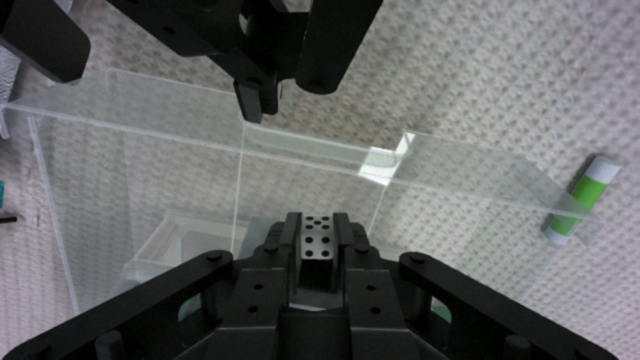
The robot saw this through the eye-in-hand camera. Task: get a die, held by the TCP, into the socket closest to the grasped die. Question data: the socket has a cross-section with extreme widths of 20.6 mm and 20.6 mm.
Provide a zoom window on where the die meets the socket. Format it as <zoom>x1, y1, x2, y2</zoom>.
<zoom>230, 180, 360, 310</zoom>
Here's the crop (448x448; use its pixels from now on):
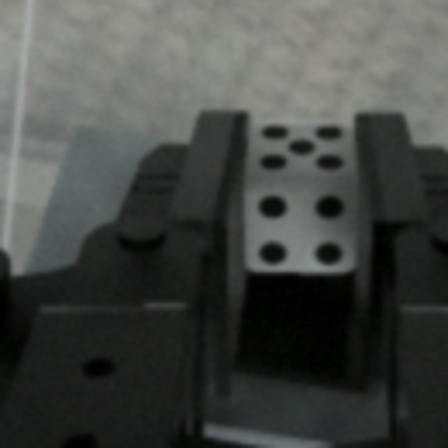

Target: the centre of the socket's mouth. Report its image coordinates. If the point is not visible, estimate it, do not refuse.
(291, 312)

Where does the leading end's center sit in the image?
(301, 242)

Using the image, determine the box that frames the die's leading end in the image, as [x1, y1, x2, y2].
[243, 210, 358, 278]

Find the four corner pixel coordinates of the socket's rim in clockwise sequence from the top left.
(225, 249), (361, 273), (364, 382), (211, 356)

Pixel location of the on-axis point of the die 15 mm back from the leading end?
(301, 152)

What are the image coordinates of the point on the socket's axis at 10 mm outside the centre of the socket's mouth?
(306, 259)

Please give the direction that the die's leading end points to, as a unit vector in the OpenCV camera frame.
[-0.01, 0.91, 0.42]

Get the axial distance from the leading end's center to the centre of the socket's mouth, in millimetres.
7.6 mm

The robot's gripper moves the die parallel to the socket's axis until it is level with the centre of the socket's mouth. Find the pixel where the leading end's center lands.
(290, 281)

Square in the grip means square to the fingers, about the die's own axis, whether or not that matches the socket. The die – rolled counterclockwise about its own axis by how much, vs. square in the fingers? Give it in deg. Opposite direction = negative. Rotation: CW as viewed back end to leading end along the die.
0

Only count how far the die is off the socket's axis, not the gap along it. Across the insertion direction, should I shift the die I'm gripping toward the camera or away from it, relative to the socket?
I should shift it toward the camera.

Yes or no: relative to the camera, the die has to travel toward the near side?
Yes

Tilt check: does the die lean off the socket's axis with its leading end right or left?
right

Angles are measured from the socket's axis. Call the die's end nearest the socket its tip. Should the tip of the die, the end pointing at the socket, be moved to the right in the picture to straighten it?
No

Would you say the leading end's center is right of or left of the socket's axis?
left
